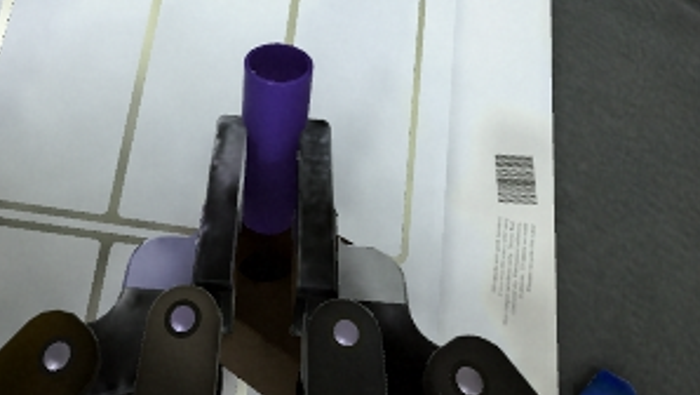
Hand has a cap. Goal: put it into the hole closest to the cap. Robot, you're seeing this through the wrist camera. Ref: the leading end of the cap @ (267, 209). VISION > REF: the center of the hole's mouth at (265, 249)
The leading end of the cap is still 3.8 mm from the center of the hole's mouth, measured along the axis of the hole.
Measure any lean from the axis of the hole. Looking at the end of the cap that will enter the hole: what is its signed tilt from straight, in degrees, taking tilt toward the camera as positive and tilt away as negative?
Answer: 6°
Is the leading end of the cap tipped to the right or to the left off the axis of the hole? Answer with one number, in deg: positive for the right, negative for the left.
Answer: -4
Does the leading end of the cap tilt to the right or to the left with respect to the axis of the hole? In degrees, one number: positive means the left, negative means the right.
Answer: 4
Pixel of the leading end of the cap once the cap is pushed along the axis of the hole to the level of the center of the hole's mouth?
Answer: (268, 218)
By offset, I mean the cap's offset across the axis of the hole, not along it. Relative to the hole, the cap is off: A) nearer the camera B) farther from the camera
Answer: B
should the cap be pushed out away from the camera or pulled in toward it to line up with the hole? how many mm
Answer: pulled in toward the camera, 8.1 mm
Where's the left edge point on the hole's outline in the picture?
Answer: (231, 250)
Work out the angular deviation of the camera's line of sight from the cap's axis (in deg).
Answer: 40°
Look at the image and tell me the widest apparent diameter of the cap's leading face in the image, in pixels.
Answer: 61 px
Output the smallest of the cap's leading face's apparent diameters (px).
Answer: 49 px
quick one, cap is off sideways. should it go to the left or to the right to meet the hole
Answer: to the left
